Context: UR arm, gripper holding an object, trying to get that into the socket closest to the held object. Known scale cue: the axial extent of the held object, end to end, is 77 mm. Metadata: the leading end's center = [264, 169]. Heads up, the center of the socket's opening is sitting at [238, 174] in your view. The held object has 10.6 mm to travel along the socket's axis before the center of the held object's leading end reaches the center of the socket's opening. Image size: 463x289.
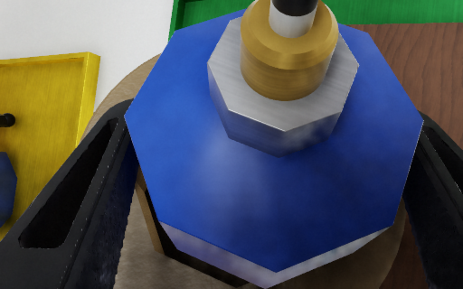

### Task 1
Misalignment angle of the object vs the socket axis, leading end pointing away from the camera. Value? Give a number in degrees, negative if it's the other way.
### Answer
-2
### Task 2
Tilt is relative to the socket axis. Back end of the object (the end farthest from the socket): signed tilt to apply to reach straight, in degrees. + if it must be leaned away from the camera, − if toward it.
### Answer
-2°
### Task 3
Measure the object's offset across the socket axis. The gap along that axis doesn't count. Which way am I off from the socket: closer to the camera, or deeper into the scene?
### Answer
Closer to the camera.
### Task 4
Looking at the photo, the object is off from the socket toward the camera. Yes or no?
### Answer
Yes
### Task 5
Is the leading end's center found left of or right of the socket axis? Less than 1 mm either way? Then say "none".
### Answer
right
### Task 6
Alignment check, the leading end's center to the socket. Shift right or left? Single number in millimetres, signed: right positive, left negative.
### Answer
-8
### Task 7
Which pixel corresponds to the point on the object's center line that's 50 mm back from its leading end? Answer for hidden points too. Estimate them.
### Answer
[279, 80]
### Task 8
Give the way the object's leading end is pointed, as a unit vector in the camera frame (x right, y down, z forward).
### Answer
[0.01, 0.40, 0.92]
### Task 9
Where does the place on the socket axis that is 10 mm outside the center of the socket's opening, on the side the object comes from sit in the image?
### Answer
[238, 163]
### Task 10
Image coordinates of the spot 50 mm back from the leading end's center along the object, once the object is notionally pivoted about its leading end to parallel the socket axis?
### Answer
[281, 87]
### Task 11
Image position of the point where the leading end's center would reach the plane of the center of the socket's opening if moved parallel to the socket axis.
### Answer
[261, 179]
